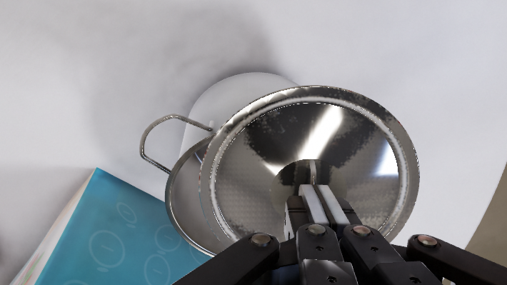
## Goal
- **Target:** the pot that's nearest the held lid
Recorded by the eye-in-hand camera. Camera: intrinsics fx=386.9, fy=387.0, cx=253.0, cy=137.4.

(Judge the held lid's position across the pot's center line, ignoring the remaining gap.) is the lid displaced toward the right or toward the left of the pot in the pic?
toward the right

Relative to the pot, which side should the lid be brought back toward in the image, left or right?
Left

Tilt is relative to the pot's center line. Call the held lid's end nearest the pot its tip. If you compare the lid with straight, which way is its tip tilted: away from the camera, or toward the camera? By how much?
Away from the camera, 10 degrees

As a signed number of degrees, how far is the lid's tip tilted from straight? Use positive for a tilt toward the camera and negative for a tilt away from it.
-10°

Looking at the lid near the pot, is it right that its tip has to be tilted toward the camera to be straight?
Yes

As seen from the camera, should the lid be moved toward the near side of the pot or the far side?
far

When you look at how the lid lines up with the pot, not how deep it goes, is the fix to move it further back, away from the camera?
Yes

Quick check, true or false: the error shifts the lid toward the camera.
True
